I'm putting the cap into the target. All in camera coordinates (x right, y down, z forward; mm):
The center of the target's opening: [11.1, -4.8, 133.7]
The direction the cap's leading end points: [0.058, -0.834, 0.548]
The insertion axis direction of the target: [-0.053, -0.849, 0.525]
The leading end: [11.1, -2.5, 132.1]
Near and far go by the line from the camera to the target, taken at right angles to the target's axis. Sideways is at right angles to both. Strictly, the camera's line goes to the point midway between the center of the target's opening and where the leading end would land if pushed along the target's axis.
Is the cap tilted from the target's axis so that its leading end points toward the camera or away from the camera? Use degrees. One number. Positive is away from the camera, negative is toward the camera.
+2

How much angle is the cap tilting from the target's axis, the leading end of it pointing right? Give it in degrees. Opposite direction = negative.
+6

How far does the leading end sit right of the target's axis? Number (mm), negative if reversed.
-0.2
